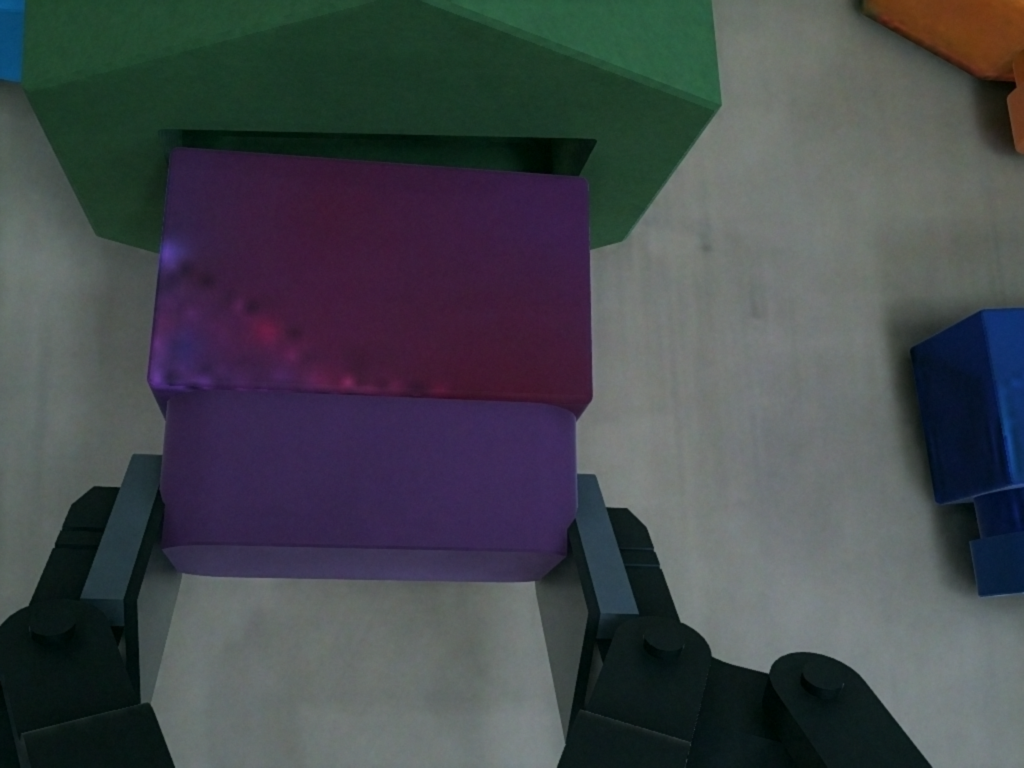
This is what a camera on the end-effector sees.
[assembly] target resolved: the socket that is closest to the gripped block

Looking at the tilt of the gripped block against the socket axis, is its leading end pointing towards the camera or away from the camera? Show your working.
If it were straight, the gripped block would be seen about 68° from end-on
It's seen about 64° from end-on
Its tail end leans 68 - 64 = 4° towards the camera, so its leading end points away from the camera
So: Away
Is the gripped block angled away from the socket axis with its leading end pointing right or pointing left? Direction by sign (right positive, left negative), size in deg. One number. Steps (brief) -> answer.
Leading end at x=380, y=205
50 mm back along its center line: x=369, y=512
If it were straight, that would be at x=388, y=516
The difference has a component of 18.5 px left
At about 6.74 px/mm, that's 18.5 / 6.74 = 2.7 mm
Its tail end leans asin(2.7 / 50) = 3° that way, so its leading end points right
So: 3
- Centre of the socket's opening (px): x=378, y=180
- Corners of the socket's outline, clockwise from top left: x=156, y=128, x=598, y=138, x=554, y=221, x=182, y=217
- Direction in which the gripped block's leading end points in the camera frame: [0.00, -0.95, 0.31]
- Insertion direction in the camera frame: [-0.05, -0.97, 0.23]
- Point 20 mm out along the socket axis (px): x=381, y=298
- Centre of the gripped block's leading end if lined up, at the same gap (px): x=379, y=205
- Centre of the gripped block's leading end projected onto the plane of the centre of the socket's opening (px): x=379, y=180
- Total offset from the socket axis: 0.3 mm
